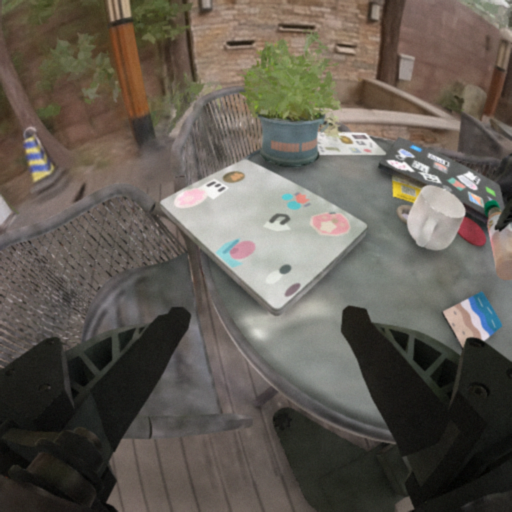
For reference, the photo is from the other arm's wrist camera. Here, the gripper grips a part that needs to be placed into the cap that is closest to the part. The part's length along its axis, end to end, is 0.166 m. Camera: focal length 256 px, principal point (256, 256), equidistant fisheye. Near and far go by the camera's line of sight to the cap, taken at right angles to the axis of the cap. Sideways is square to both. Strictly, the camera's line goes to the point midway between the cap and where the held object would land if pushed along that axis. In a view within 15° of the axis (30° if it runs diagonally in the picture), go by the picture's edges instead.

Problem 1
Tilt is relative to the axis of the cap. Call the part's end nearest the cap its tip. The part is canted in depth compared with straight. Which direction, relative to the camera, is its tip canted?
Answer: Away from the camera

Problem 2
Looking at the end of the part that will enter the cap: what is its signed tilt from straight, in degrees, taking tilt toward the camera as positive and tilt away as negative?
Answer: -8°

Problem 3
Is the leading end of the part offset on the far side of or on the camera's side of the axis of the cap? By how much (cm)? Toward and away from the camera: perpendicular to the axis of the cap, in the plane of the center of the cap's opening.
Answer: Unclear from this view: probably between 1.30 cm to the camera's side and 0.00 cm. I'd look again from closer, or from another side.
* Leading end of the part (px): (495, 213)
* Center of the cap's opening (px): (492, 211)
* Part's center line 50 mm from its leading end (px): (499, 228)
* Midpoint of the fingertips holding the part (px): (499, 240)
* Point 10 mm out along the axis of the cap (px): (493, 214)

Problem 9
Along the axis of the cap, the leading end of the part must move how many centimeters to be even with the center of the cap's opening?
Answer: Unclear at this size: about 0.00 to 5.90 cm. A closer look would settle it.
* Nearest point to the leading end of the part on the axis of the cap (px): (494, 216)
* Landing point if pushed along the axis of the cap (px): (494, 209)
